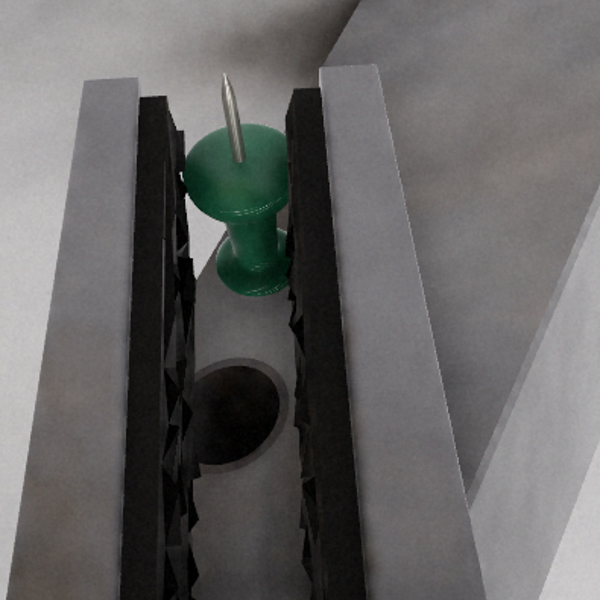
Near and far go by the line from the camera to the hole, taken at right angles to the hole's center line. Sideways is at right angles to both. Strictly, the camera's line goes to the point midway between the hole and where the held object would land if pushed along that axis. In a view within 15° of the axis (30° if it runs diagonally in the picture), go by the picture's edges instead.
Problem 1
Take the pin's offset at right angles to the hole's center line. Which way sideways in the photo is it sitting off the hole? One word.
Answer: right
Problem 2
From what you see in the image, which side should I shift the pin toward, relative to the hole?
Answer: The left
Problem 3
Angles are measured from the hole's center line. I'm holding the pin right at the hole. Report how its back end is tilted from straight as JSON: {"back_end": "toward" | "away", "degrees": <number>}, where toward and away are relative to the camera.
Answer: {"back_end": "toward", "degrees": 9}
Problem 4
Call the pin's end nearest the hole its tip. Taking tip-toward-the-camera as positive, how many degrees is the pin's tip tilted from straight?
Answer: -9 degrees
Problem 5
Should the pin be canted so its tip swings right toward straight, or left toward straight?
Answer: Right
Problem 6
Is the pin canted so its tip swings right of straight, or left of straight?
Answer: Left
